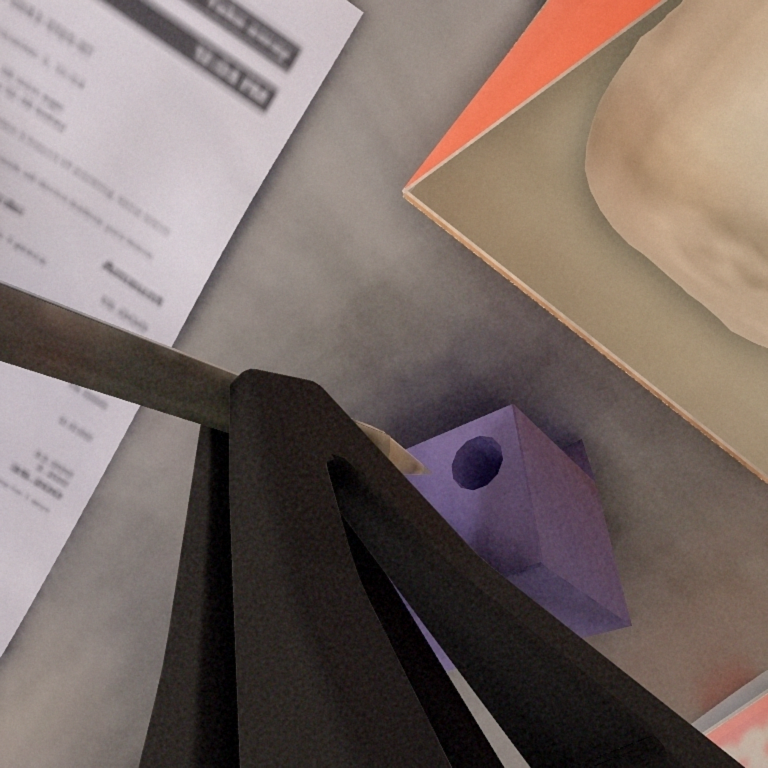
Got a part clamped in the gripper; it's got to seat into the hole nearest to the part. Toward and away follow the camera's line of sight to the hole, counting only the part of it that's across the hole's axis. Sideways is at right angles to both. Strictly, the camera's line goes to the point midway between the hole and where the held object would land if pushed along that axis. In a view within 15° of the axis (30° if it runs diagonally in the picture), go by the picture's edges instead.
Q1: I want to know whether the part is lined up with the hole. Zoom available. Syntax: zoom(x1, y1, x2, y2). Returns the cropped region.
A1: zoom(360, 390, 540, 570)
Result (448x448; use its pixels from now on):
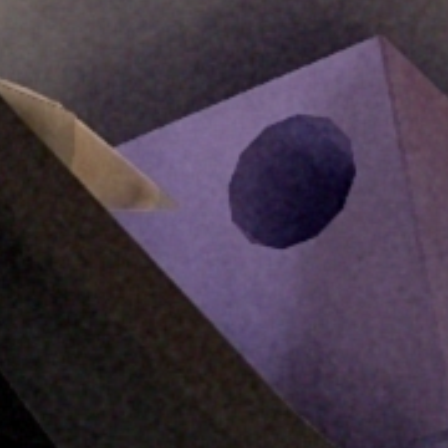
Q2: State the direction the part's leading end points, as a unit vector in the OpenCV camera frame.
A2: [0.65, 0.30, 0.69]
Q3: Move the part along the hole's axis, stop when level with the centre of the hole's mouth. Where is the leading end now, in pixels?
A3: [229, 241]
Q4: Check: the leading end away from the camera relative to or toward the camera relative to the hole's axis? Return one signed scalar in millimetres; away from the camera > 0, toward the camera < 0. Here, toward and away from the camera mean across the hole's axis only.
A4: 1.1
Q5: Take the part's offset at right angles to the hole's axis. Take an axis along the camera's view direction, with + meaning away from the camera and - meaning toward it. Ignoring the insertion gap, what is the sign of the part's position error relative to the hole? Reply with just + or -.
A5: +
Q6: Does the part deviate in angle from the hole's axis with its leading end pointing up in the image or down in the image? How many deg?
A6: up, 10°
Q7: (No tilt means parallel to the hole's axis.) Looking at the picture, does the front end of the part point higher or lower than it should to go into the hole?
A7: higher
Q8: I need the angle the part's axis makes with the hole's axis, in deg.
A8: 11°
